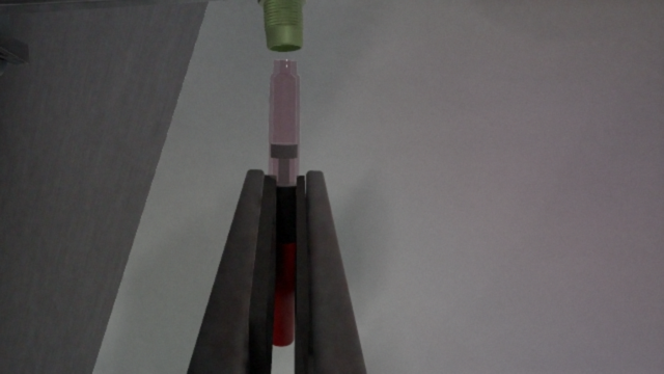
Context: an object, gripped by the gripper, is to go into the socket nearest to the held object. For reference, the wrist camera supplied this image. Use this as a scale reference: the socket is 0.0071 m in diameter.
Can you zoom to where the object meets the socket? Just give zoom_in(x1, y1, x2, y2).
zoom_in(180, 0, 380, 200)
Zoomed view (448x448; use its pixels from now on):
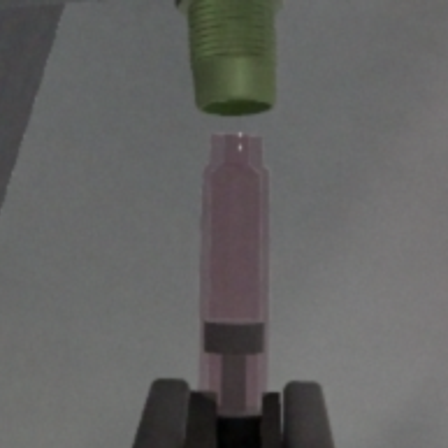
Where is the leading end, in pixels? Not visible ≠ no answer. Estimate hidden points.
(237, 134)
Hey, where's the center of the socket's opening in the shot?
(236, 107)
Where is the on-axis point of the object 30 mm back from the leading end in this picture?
(233, 414)
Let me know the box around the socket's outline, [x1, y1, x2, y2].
[201, 100, 271, 115]
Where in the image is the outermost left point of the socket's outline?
(201, 109)
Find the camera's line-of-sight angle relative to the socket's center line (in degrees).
78 deg
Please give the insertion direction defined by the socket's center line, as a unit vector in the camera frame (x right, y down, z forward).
[-0.06, -1.00, -0.04]
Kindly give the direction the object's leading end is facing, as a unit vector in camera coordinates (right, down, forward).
[0.03, -0.98, -0.17]
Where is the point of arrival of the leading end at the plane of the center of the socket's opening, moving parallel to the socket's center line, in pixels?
(235, 114)
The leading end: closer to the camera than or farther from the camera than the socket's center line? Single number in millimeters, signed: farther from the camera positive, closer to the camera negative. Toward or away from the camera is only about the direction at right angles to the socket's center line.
3.0
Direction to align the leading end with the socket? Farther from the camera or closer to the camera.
Closer
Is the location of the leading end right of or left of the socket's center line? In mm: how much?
Left, 0.1 mm
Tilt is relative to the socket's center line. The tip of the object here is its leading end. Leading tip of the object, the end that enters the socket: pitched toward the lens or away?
Toward the lens
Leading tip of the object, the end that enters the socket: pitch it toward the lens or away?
Away
